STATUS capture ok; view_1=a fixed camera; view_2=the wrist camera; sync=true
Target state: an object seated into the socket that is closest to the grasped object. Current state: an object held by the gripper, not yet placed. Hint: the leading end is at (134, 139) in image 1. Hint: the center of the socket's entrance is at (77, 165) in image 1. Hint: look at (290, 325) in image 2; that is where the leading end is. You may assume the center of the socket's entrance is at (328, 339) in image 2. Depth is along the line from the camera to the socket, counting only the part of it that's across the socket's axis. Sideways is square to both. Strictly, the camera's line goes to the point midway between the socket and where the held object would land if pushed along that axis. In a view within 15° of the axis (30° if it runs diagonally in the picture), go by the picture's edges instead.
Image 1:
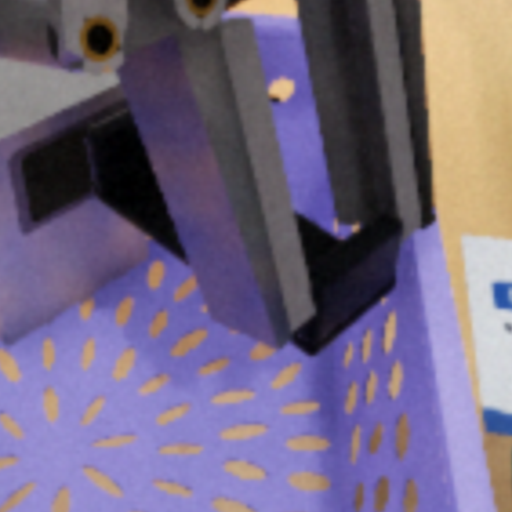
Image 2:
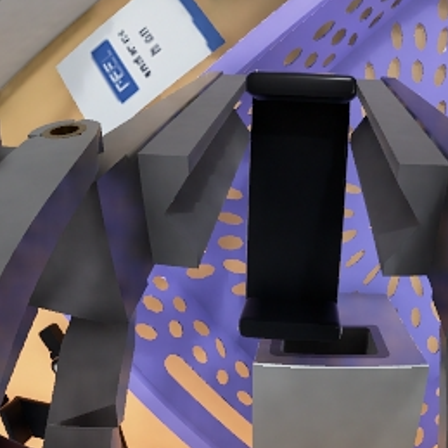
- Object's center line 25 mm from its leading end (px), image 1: (199, 183)
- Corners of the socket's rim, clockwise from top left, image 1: (20, 157), (121, 107), (125, 172), (31, 224)
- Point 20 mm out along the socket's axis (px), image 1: (127, 206)
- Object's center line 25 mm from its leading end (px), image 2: (293, 251)
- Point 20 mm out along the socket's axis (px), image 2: (332, 284)
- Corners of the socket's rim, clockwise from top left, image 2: (283, 325), (369, 327), (379, 354), (280, 352)
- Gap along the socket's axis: 7.7 mm
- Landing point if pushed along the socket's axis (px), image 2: (289, 347)
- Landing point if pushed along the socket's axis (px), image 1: (114, 124)
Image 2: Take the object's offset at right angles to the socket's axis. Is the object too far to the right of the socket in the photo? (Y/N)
N
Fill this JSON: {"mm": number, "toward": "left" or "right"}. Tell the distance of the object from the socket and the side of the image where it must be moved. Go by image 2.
{"mm": 12.5, "toward": "right"}
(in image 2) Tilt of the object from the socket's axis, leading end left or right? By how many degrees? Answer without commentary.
0.6° left
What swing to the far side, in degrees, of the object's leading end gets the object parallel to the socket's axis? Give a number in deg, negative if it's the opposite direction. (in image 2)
-4.6
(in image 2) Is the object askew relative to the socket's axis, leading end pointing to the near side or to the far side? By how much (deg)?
4.6° to the far side
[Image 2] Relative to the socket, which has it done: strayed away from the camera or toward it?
toward
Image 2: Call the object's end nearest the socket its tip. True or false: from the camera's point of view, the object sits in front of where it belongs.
True
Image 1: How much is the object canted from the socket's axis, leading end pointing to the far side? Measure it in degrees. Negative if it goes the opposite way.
+4.1
